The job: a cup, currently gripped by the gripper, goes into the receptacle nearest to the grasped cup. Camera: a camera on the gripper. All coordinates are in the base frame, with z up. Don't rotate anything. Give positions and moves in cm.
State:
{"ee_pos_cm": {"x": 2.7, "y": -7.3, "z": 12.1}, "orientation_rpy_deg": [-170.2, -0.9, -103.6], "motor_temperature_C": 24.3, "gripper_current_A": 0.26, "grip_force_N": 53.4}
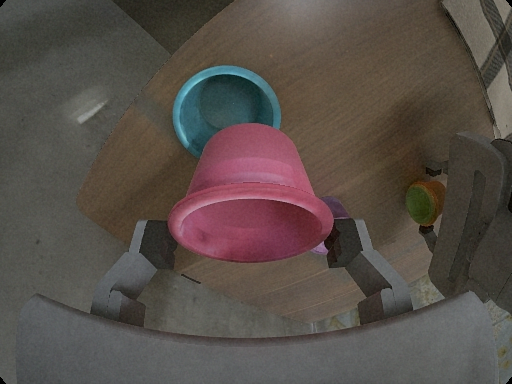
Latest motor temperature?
24.3 C

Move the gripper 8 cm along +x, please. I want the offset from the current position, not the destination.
{"x": 8.0, "y": 0.0, "z": 0.0}
